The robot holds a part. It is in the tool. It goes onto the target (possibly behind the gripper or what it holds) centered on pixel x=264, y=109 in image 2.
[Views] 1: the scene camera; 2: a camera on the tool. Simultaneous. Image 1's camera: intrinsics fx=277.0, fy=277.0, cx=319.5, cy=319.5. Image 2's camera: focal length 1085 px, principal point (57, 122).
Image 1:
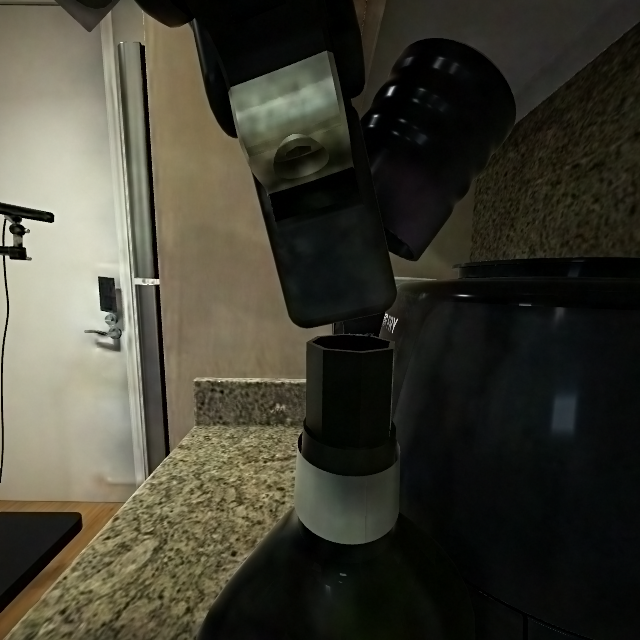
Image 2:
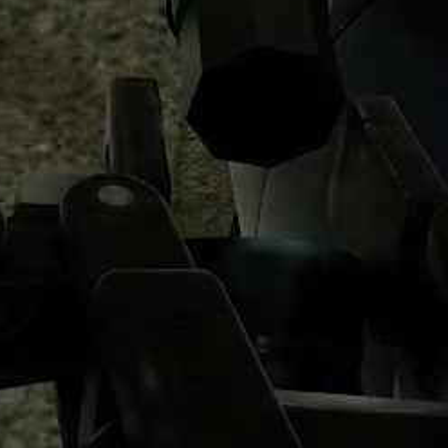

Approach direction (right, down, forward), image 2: [0.05, -0.63, 0.77]
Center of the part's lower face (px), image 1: (366, 228)
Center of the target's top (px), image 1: (351, 341)
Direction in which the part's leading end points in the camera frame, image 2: [0.08, -0.95, 0.30]
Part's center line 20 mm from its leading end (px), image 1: (413, 155)
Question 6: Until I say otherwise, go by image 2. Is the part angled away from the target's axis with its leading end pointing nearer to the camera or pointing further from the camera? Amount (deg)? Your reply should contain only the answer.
32° nearer
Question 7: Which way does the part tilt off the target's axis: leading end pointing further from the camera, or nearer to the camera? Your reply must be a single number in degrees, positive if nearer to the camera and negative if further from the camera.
32
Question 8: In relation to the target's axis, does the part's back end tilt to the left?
Yes
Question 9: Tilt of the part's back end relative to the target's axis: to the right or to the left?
Left
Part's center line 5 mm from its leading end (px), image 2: (249, 294)
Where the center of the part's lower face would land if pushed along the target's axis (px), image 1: (362, 345)
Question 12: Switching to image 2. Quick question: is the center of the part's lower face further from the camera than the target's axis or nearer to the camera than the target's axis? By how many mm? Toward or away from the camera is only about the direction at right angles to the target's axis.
1.8 mm further
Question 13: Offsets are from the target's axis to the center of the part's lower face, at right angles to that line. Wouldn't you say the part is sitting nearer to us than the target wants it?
No
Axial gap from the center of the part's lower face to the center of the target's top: 30.9 mm
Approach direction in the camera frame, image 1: [-0.01, 0.99, 0.13]
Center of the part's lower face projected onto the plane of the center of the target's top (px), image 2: (233, 122)
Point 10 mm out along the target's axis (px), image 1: (352, 307)
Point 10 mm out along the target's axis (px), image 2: (271, 150)
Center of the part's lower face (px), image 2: (250, 260)
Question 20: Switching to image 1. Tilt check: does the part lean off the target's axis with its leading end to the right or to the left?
Left
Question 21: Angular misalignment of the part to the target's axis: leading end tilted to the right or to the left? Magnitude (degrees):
33° left
